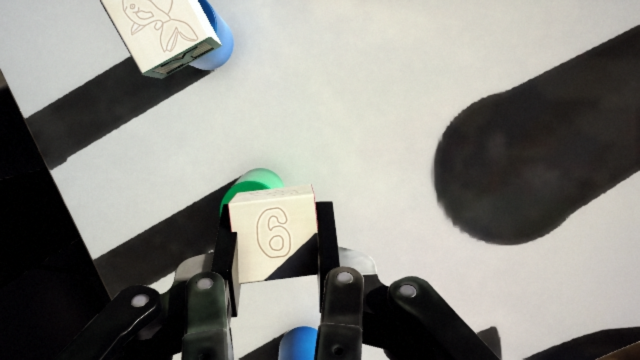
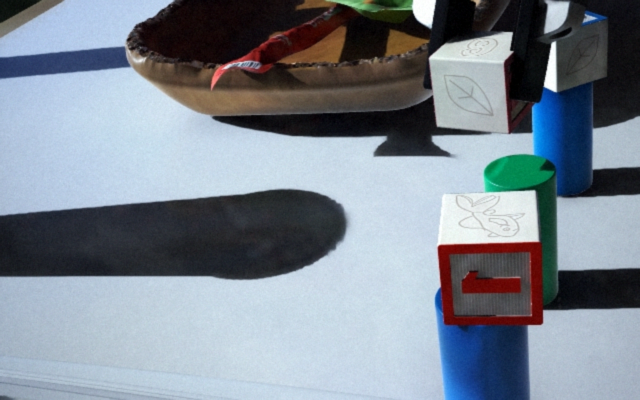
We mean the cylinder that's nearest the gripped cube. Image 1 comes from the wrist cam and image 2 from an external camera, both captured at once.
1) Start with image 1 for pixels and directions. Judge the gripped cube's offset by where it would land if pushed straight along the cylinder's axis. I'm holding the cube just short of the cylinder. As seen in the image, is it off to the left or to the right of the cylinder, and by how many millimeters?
To the right, 14 mm

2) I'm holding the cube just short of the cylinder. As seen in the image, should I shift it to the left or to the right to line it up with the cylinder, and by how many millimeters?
To the left, 14 mm

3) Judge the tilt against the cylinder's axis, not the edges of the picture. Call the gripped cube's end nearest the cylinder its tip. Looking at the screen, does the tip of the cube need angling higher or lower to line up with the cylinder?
Higher

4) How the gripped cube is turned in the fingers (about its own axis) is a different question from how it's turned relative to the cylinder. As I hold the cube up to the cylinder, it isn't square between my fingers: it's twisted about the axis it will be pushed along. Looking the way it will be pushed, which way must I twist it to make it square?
Clockwise
